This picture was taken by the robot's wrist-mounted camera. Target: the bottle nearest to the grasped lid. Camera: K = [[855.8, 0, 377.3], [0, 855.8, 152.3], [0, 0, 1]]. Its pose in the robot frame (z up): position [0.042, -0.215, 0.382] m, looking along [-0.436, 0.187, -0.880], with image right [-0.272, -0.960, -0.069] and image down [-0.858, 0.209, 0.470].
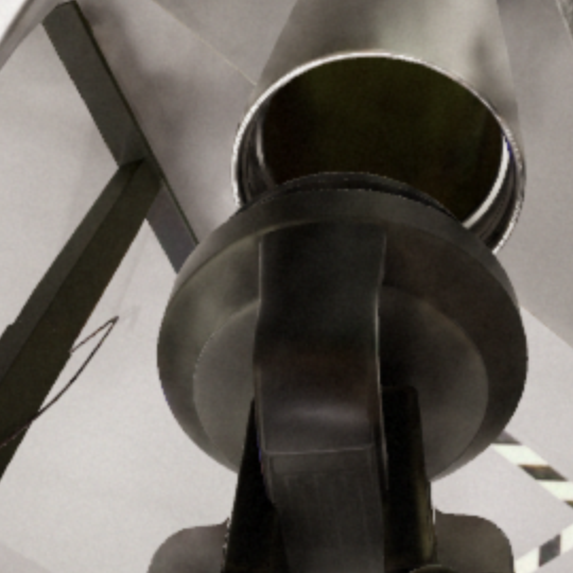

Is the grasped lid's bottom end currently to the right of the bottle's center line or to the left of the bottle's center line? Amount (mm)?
left, 3.4 mm
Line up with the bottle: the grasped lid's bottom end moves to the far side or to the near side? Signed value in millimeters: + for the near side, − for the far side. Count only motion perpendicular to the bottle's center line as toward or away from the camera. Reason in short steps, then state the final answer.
Leading end at (346, 284), bottle at (375, 187)
Gap along the axis ≈ 24.5 mm
Pushed straight in, it lands at (356, 226)
Its miss has a component of 42.4 px to the far side
Scale that way ≈ 3.34 px/mm
Offset = 42.4 / 3.34 = 12.7 mm
Final answer: 12.7
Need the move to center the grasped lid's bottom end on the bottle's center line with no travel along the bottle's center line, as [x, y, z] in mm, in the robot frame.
[10.2, -8.2, 0.0]
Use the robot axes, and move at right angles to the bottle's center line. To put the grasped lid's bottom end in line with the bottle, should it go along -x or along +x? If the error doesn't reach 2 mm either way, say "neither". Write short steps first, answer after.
Move right ≈ 3.4 mm, along [-0.40, -0.92, 0.00]
Move to the far side ≈ -12.7 mm, along [-0.92, 0.40, 0.00]
x: 3.4 × -0.4 + -12.7 × -0.92 = 10.3 mm
Final answer: +x
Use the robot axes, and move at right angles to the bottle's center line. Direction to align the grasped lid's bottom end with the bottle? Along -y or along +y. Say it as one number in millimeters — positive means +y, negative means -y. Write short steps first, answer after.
Move right ≈ 3.4 mm, along [-0.40, -0.92, 0.00]
Move to the far side ≈ -12.7 mm, along [-0.92, 0.40, 0.00]
y: 3.4 × -0.92 + -12.7 × 0.4 = -8.2 mm
Final answer: -8.2
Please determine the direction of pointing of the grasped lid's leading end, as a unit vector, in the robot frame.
[0.03, 0.07, -1.00]
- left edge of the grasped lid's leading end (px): (212, 269)
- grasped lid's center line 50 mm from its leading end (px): (338, 453)
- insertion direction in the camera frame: [0.07, -0.47, 0.88]
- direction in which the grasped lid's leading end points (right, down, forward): [0.00, -0.48, 0.88]
